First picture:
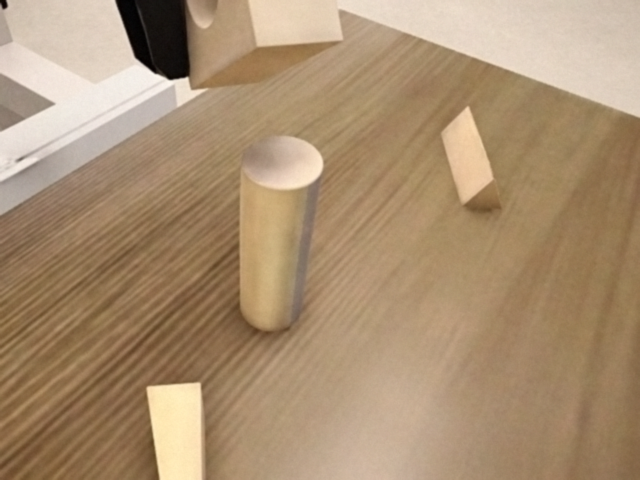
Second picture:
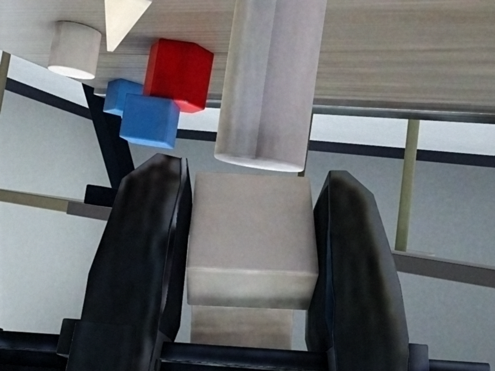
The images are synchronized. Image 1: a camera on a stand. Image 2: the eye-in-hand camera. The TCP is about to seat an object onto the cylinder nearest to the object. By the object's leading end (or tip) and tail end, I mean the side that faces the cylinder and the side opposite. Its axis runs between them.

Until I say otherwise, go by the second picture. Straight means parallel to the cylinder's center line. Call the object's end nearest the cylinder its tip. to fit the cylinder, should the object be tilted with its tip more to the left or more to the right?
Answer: right
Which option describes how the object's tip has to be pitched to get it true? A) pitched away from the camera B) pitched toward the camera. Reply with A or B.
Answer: B
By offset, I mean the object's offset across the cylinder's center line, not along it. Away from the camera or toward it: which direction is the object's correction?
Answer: Away from the camera.
